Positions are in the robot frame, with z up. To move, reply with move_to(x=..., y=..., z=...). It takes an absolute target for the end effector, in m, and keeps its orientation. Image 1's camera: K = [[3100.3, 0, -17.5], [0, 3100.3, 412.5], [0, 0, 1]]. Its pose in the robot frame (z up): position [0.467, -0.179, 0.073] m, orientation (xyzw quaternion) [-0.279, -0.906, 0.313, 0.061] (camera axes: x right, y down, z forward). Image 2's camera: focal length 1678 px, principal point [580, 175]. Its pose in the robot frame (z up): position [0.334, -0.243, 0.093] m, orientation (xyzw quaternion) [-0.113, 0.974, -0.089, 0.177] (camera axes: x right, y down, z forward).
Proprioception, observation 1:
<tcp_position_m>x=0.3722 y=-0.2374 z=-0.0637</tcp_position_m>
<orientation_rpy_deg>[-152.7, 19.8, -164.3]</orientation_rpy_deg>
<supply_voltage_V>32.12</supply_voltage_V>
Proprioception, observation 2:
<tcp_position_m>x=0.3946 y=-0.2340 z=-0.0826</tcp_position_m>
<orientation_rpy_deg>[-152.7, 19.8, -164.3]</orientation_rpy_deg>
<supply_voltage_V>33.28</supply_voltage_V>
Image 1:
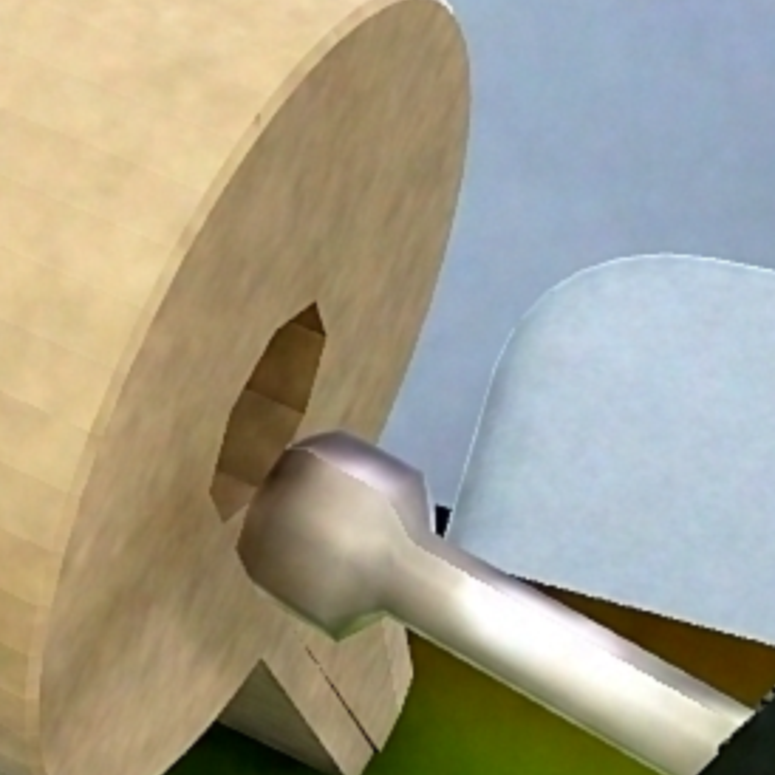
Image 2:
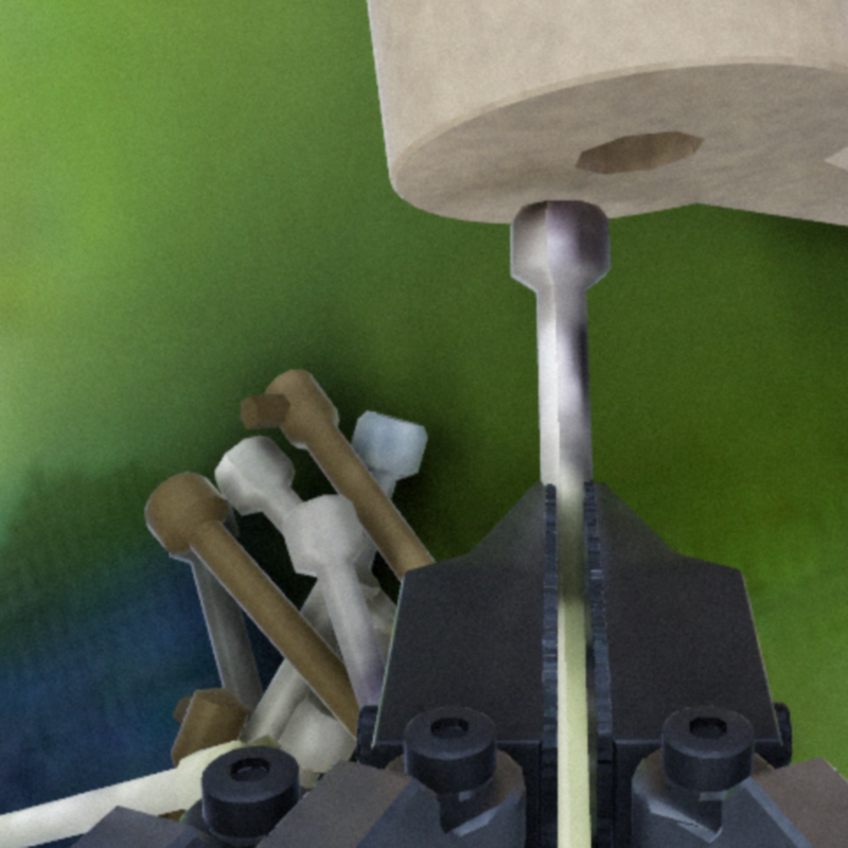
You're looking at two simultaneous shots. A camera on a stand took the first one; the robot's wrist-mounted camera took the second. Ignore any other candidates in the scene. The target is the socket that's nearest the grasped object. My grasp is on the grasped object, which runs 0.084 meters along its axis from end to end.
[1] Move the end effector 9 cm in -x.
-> move_to(x=0.3046, y=-0.2340, z=-0.0826)
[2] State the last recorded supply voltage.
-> 33.28 V
